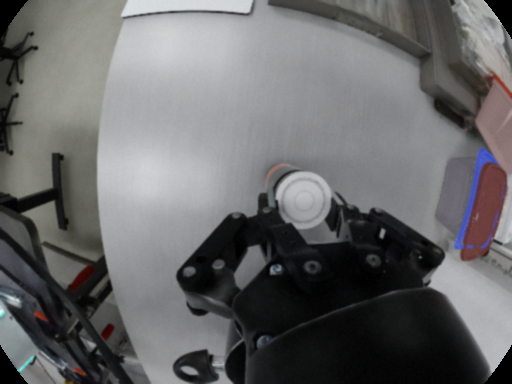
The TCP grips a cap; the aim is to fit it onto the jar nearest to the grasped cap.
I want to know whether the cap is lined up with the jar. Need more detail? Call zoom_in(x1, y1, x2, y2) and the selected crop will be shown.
zoom_in(250, 130, 350, 230)
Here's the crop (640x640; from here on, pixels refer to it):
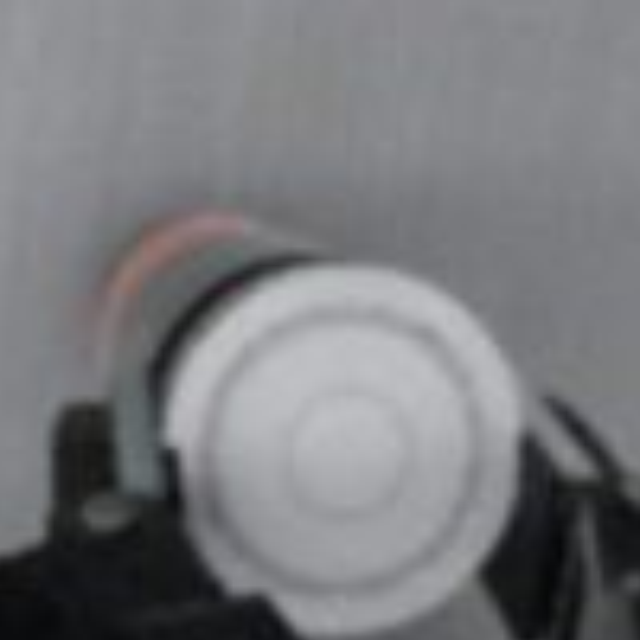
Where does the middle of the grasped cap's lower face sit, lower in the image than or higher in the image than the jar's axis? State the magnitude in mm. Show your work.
Leading end at (325, 435), jar at (304, 418)
Gap along the axis ≈ 9.9 mm
Pushed straight on, it lands at (305, 416)
Its miss has a component of 1.4 px up in the image
Scale that way ≈ 7.86 px/mm
Offset = 1.4 / 7.86 = 0.2 mm
Answer: higher, 0.2 mm
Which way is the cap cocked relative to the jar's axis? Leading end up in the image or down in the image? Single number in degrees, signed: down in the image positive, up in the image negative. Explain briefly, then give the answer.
Leading end at (325, 435)
10 mm back along its center line: (343, 450)
If it were straight, that would be at (348, 456)
The difference has a component of 6.5 px up in the image
At about 8.84 px/mm, that's 6.5 / 8.84 = 0.7 mm
Its rear end leans asin(0.7 / 10) = 4° that way, so its leading end points down in the image
Answer: 4
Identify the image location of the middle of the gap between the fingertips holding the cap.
(298, 420)
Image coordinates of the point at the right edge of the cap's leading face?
(489, 434)
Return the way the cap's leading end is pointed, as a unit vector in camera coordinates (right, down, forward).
[0.02, -0.14, 0.99]
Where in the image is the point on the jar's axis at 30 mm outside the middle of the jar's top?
(373, 483)
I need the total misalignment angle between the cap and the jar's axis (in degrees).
6 degrees
